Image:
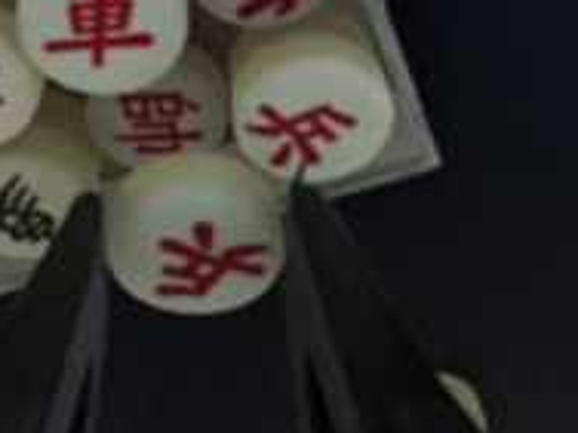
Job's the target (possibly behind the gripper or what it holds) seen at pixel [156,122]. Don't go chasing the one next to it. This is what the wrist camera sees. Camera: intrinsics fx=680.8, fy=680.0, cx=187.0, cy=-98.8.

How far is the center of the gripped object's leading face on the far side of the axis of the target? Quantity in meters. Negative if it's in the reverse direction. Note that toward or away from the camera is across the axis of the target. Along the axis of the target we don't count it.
0.000
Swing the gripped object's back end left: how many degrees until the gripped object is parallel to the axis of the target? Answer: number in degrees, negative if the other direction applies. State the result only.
-1
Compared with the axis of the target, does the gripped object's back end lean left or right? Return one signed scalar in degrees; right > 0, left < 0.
-1
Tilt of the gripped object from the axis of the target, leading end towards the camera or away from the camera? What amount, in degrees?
0°
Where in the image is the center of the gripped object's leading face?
[195, 208]
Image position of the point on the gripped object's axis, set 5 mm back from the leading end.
[195, 235]
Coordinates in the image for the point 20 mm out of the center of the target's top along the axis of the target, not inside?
[149, 214]
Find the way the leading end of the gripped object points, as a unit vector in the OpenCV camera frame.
[0.02, -0.42, 0.91]
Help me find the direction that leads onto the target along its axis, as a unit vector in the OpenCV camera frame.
[0.01, -0.42, 0.91]
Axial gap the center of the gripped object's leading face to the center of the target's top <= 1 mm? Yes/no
no
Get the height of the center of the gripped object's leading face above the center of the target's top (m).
0.018 m
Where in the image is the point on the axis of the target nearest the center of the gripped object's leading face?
[150, 206]
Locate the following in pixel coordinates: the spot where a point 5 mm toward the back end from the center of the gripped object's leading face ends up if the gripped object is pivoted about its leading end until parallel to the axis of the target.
[195, 235]
